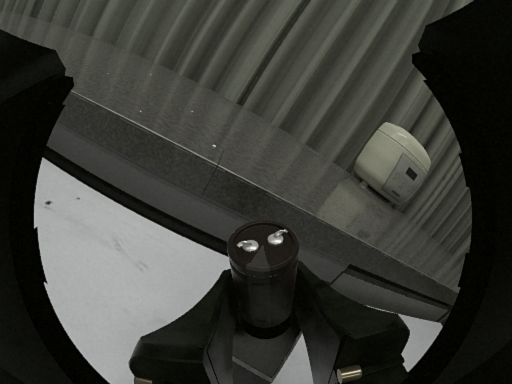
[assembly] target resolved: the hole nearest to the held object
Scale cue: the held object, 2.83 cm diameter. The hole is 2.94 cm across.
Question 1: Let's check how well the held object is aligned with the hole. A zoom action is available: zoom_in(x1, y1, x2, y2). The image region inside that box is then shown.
zoom_in(150, 204, 330, 384)
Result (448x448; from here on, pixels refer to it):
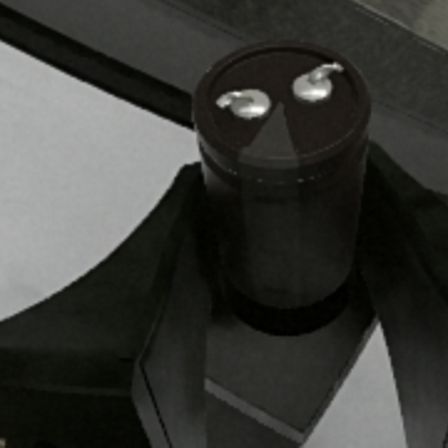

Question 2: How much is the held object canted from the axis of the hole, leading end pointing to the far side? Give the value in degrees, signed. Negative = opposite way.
-7

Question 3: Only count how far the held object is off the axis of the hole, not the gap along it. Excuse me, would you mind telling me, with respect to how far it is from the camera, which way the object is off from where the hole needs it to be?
Too far from the camera
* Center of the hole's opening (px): (287, 273)
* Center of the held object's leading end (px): (287, 252)
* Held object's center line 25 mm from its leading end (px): (285, 186)
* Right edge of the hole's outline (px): (355, 267)
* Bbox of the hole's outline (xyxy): [219, 215, 355, 336]
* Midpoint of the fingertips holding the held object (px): (282, 185)
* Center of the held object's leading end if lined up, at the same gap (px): (287, 269)
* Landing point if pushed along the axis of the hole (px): (287, 257)
